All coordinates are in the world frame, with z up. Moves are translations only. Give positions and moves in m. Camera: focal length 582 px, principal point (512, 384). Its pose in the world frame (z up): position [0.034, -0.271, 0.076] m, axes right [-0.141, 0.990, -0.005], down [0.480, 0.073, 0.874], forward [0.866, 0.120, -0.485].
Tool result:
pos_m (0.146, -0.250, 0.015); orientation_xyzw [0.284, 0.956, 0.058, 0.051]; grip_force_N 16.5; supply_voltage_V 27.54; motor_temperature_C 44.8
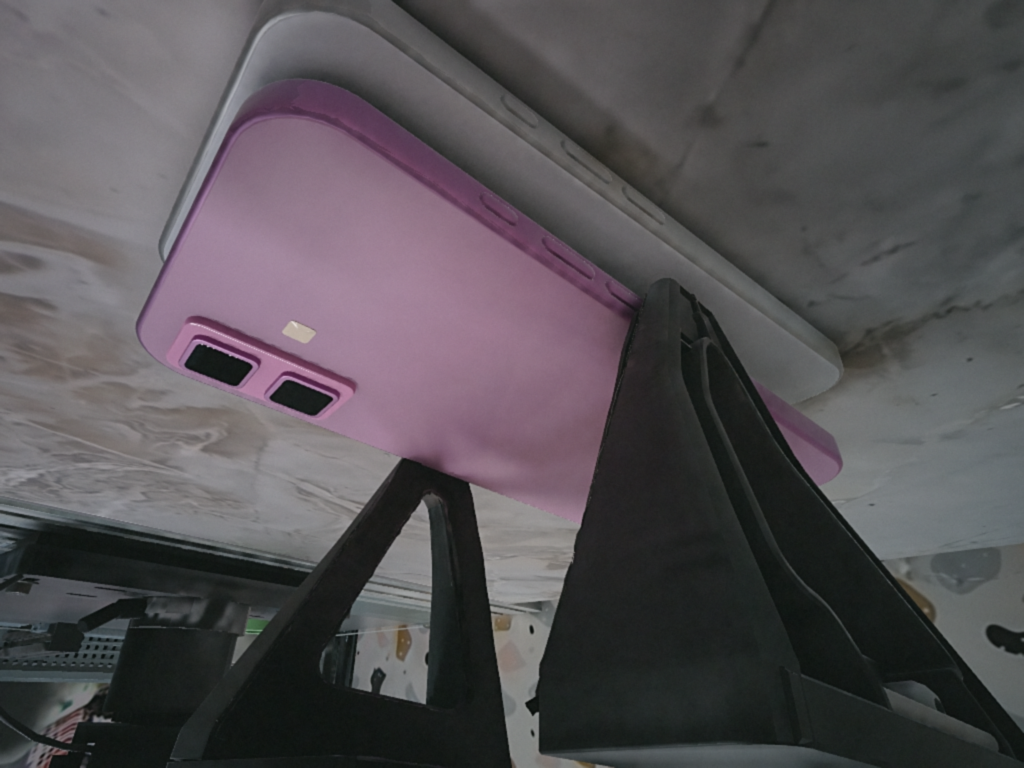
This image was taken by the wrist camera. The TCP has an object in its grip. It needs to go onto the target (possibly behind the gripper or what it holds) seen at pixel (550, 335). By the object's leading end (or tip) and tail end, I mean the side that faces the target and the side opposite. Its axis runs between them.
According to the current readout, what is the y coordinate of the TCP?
-0.250
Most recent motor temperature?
44.8 C
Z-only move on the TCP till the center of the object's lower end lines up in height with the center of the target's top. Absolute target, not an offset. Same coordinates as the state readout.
(0.146, -0.250, 0.004)
